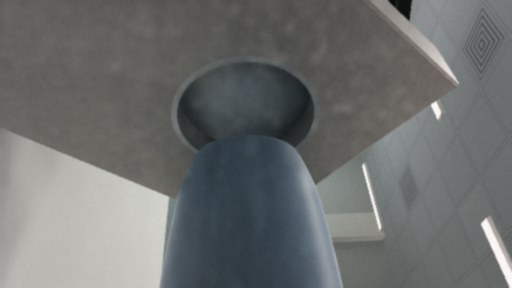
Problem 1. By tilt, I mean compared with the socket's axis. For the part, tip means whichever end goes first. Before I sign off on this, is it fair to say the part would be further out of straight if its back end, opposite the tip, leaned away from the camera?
Yes
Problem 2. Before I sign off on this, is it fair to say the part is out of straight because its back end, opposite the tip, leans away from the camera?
Yes
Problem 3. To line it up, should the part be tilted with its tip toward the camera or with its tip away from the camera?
Tilt it 15.3° with its tip away from the camera.
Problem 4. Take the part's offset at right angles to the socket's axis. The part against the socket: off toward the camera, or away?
away
